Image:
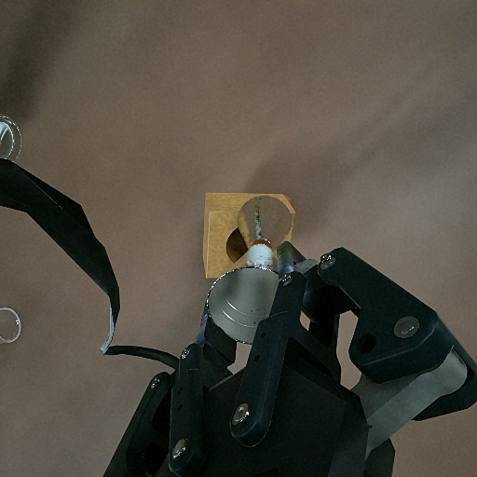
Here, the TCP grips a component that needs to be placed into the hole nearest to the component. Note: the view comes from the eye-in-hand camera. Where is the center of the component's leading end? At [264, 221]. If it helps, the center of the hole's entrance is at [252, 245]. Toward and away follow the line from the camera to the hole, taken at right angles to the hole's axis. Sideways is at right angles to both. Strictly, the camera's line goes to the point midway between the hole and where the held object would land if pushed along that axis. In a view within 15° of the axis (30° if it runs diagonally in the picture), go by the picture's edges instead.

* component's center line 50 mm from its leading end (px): [260, 249]
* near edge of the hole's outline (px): [242, 224]
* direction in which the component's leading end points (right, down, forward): [0.11, -0.42, 0.90]
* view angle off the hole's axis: 33°
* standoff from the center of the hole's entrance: 7.1 mm

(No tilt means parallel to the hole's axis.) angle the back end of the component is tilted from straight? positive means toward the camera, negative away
+11°

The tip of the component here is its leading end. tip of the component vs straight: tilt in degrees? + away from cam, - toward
+11°

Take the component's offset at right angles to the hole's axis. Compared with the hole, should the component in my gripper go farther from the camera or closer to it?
It should go farther from the camera.

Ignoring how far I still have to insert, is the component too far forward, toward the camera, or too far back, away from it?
It's too far forward.

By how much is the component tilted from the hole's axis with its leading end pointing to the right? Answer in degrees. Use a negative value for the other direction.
13

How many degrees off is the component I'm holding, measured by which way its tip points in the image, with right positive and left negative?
13°
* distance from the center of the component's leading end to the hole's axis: 27.2 mm
